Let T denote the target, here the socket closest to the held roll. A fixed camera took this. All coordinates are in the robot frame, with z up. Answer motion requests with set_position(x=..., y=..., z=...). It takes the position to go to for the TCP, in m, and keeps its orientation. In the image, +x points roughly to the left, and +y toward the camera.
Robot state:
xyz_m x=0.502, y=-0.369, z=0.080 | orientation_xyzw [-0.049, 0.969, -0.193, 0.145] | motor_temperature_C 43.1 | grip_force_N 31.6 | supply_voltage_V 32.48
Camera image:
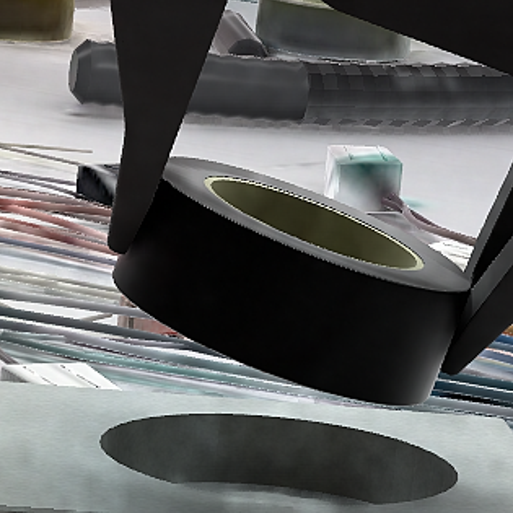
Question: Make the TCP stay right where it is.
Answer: set_position(x=0.502, y=-0.369, z=0.080)
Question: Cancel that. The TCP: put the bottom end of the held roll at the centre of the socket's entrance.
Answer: set_position(x=0.498, y=-0.369, z=0.059)
